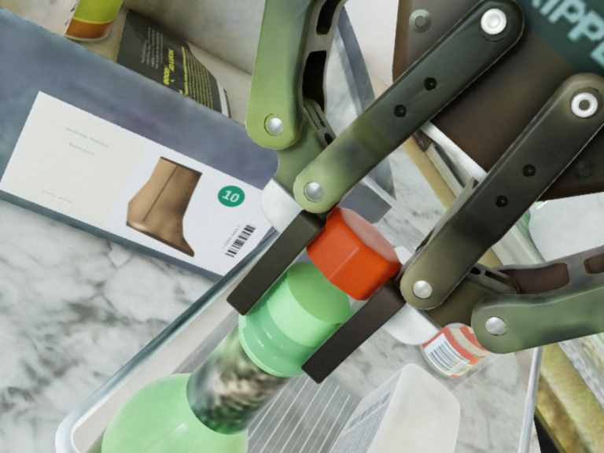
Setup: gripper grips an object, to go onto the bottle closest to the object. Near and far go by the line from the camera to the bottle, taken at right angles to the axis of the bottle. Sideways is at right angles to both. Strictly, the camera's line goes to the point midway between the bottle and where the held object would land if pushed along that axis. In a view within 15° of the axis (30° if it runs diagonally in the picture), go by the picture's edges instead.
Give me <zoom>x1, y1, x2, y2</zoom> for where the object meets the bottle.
<zoom>230, 170, 400, 340</zoom>
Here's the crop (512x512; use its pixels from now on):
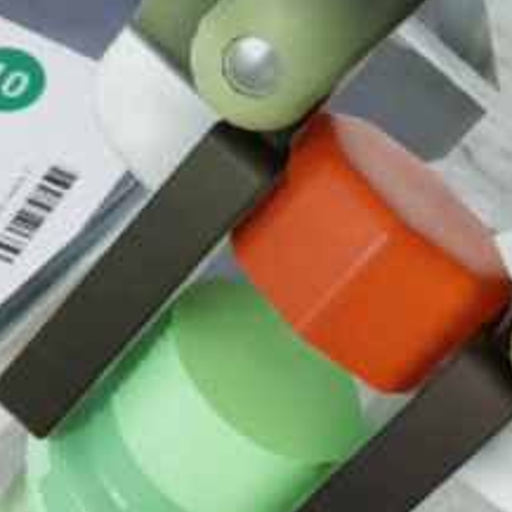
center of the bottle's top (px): (269, 366)
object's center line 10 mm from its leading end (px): (395, 222)
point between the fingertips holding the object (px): (159, 475)
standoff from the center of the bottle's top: 10 mm
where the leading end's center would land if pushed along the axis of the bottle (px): (267, 363)

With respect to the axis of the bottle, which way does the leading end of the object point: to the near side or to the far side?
near side

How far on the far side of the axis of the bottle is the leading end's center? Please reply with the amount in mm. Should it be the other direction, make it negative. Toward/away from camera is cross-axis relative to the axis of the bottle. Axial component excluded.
0

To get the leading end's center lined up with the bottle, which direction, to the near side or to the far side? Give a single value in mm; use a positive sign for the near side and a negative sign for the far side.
0
